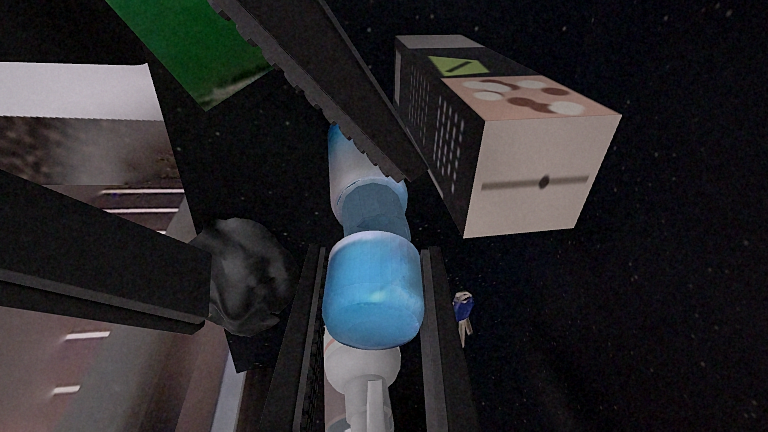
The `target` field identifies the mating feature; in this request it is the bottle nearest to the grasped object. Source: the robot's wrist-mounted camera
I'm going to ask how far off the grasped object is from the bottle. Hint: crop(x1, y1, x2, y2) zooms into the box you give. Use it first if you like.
crop(250, 70, 520, 340)
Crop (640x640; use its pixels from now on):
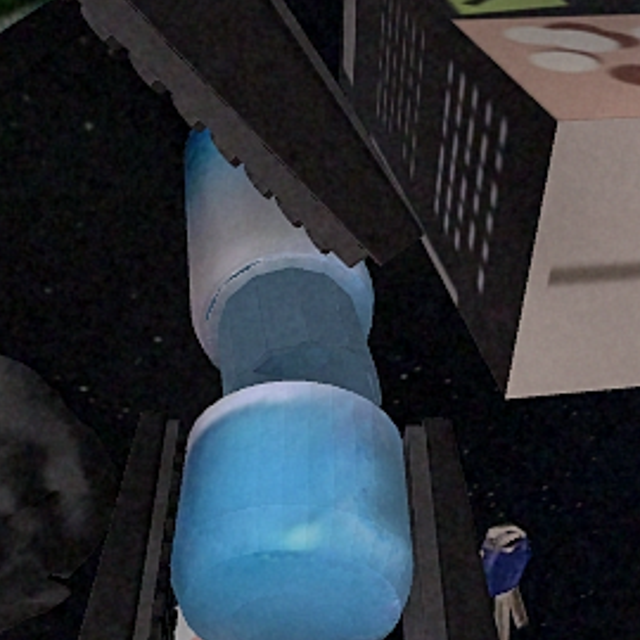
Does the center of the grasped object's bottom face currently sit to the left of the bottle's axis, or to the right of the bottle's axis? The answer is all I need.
Left
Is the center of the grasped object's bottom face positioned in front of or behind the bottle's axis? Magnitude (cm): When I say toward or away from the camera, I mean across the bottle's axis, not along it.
In front, 0.84 cm
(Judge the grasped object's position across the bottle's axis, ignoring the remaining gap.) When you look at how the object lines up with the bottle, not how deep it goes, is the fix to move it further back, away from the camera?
Yes
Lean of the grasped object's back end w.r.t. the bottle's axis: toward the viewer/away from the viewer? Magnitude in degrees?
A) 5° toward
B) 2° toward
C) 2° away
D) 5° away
D
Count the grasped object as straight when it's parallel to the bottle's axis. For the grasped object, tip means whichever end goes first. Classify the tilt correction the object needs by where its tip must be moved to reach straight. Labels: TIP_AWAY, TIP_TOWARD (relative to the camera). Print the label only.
TIP_AWAY
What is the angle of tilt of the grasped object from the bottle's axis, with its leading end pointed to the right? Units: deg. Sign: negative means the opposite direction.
9
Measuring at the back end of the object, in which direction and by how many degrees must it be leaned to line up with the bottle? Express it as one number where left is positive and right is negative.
-9°
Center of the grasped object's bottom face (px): (295, 457)
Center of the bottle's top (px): (304, 406)
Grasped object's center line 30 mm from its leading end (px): (291, 611)
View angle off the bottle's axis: 41°
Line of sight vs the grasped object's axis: 50°
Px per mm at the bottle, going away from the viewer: 3.6
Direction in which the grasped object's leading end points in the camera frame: [0.00, -0.67, 0.74]
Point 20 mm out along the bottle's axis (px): (319, 475)
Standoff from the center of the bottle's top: 2.28 cm
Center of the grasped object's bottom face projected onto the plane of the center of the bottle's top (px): (280, 379)
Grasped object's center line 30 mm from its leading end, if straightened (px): (321, 597)
